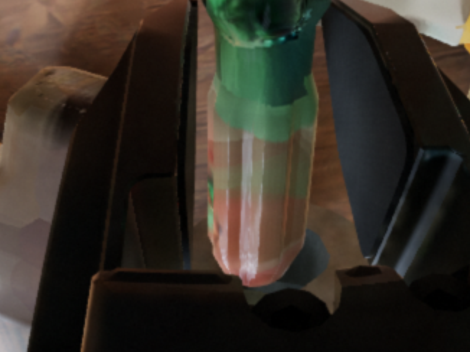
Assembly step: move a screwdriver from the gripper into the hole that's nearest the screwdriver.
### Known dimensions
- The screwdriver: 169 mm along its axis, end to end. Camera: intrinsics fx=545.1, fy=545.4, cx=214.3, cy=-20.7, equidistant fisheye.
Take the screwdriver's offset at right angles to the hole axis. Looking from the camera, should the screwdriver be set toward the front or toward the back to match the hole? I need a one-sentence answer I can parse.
It should be set toward the back.
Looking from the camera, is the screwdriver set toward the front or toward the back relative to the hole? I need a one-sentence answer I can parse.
It is set toward the front.
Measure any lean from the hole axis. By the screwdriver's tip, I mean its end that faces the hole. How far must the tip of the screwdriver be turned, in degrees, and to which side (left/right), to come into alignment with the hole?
3 degrees, right
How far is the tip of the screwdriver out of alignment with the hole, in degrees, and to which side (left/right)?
3 degrees, left
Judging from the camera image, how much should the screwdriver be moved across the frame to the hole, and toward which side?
5.0 mm toward the right
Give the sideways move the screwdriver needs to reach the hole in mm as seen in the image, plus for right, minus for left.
+5.0 mm
